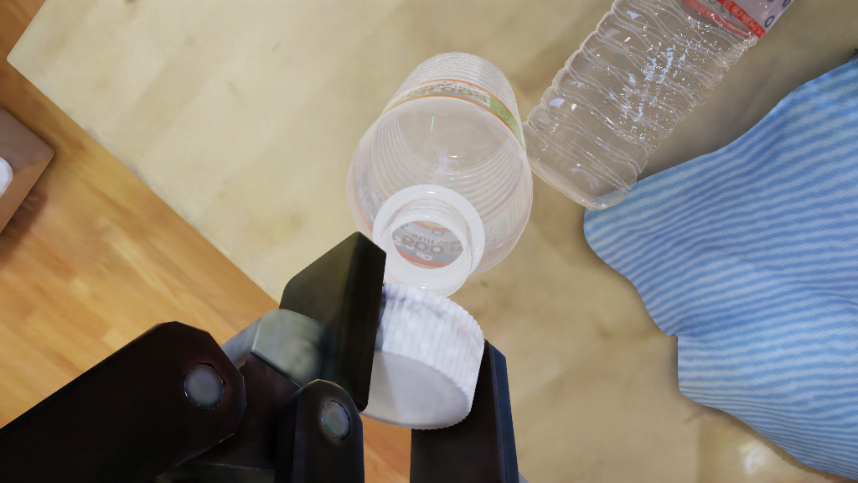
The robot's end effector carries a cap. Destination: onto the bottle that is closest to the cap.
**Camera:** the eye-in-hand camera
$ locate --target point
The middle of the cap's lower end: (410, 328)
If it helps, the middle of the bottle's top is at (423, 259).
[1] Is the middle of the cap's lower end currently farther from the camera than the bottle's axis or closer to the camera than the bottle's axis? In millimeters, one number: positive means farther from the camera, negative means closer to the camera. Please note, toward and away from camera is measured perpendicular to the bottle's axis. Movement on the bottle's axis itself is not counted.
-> -3
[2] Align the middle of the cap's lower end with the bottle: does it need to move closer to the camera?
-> No
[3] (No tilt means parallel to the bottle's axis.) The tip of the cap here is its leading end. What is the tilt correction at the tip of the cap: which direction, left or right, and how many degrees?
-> Left, 2°
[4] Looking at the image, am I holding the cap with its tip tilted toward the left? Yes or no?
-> No
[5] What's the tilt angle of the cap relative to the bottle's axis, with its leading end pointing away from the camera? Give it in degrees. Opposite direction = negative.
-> -26
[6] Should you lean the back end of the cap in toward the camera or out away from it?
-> toward
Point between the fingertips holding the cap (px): (401, 317)
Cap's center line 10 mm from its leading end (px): (398, 372)
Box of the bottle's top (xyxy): [376, 215, 470, 301]
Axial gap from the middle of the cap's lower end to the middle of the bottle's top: 40 mm
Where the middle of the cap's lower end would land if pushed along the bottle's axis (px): (429, 249)
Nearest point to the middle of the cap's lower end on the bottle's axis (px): (403, 341)
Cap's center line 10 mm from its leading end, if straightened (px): (403, 356)
